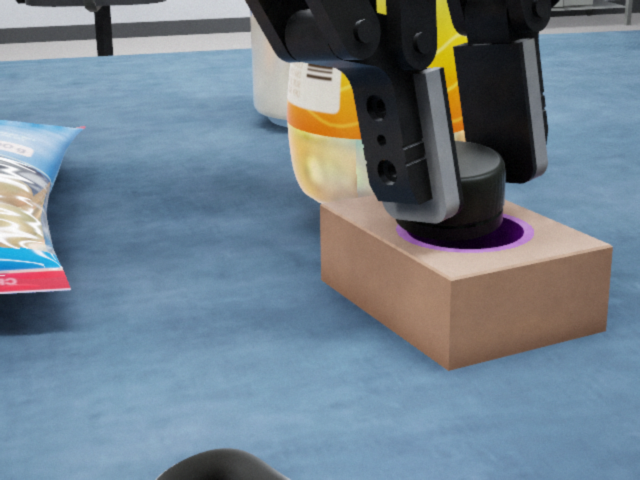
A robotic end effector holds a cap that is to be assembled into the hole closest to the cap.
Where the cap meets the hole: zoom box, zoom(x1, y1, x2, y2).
zoom(350, 70, 630, 350)
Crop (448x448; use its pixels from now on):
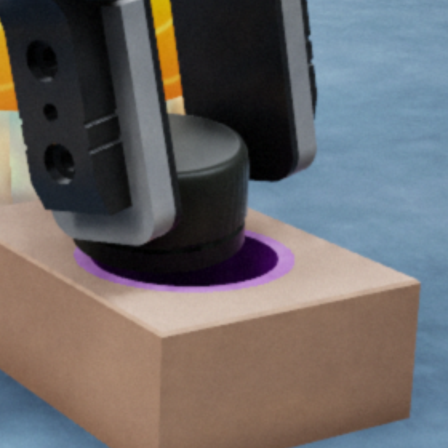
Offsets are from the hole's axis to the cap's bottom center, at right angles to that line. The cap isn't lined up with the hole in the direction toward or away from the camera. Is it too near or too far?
Too far
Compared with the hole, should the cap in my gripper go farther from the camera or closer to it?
It should go closer to the camera.
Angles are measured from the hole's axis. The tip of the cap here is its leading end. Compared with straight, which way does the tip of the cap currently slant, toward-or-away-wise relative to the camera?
Away from the camera
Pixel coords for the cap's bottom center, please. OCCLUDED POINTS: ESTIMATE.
x=157, y=235
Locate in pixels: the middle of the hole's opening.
x=183, y=255
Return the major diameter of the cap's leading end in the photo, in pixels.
172 px
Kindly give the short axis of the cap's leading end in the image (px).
75 px
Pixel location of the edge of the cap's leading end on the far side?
x=159, y=200
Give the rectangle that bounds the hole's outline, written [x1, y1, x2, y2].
[90, 226, 278, 286]
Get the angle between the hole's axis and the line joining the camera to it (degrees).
71°
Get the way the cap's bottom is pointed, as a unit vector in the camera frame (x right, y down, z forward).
[0.04, 0.89, 0.45]
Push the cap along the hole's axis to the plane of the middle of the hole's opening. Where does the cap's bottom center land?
x=157, y=247
